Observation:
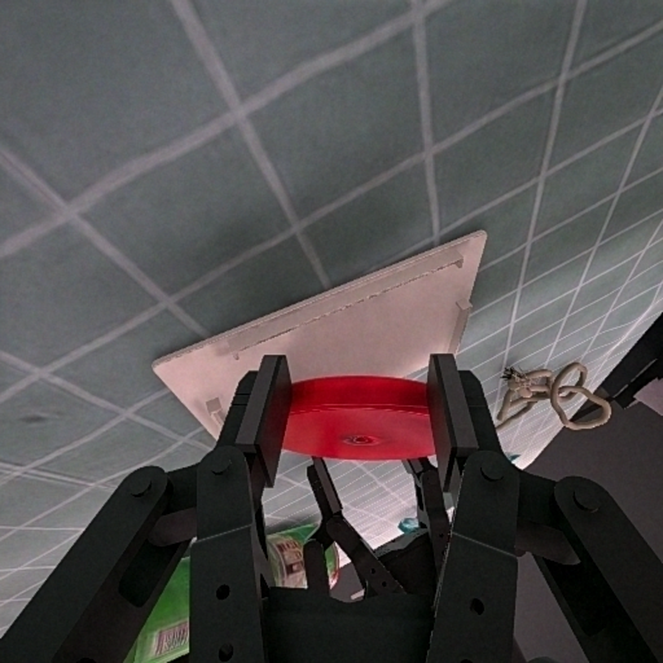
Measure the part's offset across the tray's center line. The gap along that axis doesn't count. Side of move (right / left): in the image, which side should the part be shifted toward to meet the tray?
Right
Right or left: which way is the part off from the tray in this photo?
It's off to the left.
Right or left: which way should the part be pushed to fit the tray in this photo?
It should be pushed to the right.
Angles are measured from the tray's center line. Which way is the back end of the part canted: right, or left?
It's canted left.
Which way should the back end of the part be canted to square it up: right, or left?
It should be canted right.
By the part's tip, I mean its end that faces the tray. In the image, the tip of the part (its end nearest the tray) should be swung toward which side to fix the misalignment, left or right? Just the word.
left
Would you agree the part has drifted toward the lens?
No
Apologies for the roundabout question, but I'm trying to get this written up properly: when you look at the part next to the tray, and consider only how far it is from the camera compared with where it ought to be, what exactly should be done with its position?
Move it closer to the camera
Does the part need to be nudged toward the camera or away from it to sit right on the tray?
Toward it
